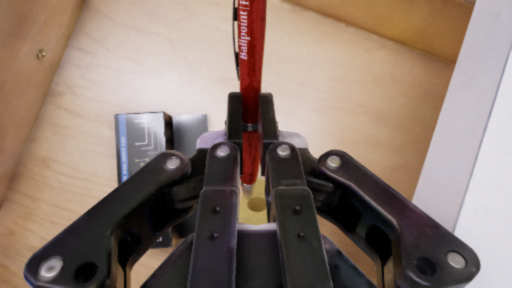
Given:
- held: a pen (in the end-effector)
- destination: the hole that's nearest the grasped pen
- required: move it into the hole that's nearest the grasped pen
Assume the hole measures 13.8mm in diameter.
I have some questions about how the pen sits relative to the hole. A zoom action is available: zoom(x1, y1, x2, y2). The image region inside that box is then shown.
zoom(210, 140, 310, 240)
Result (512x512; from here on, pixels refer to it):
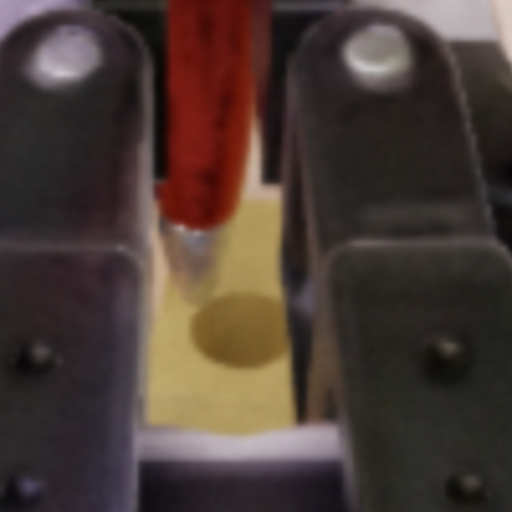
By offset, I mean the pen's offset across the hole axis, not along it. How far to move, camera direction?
2.8 mm away from the camera.
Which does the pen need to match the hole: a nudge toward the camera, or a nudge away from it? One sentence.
It needs a nudge away from the camera.
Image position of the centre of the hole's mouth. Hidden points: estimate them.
(243, 329)
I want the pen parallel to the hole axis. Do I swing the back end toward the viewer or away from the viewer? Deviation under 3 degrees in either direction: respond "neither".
neither
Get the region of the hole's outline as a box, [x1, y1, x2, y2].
[189, 292, 297, 368]
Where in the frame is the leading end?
(196, 298)
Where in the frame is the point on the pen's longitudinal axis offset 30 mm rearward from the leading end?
(199, 99)
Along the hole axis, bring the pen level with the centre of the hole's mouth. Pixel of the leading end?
(196, 344)
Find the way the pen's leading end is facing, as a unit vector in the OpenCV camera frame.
[-0.03, 0.83, 0.56]
